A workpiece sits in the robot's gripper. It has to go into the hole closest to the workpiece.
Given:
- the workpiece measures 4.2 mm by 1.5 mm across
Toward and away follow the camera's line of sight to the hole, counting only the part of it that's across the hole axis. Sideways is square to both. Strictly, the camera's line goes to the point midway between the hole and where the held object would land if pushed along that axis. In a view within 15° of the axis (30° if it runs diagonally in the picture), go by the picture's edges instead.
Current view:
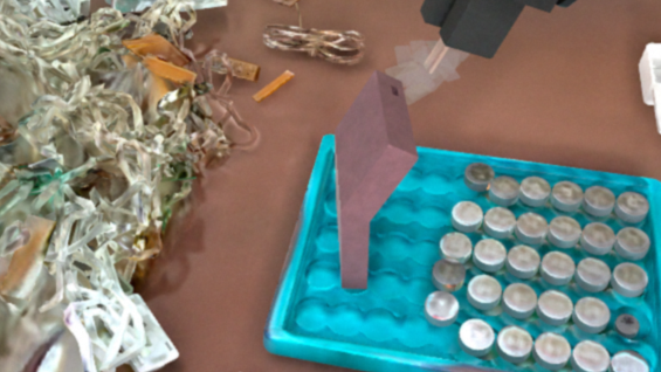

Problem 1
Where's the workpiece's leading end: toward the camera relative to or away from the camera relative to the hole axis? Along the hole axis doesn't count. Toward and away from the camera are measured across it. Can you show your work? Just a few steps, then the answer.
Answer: Leading end at (427, 69), hole at (394, 90)
Gap along the axis ≈ 15.2 mm
Pushed straight in, it lands at (399, 108)
Its miss has a component of 11.3 px toward the camera
Scale that way ≈ 1.36 px/mm
Offset = 11.3 / 1.36 = 8.3 mm
So: toward
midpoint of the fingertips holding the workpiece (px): (448, 43)
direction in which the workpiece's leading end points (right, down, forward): [-0.45, 0.71, 0.54]
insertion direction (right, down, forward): [-0.49, 0.69, 0.53]
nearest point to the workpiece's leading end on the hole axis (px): (421, 53)
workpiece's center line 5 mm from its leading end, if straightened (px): (436, 56)
